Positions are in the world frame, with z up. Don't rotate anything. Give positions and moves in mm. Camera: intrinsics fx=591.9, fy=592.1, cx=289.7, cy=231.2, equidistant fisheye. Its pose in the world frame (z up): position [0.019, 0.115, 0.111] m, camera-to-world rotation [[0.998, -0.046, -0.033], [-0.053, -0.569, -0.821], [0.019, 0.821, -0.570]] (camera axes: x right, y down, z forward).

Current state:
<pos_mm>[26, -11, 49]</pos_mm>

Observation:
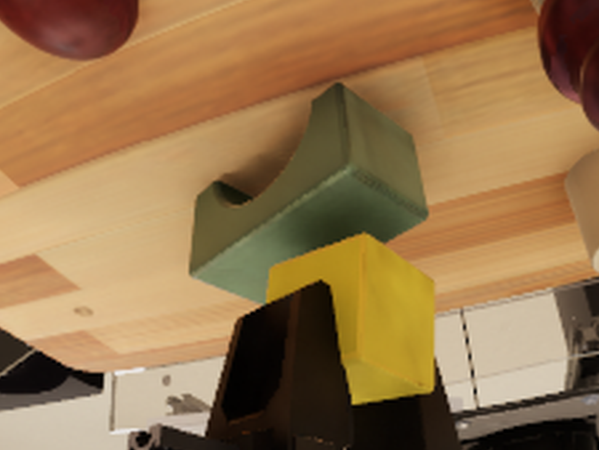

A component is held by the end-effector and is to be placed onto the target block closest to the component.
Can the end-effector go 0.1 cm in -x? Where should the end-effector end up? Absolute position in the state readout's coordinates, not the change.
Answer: [25, -11, 49]

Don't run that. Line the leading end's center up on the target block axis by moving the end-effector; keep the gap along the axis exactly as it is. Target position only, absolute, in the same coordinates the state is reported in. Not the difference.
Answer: [13, -14, 49]
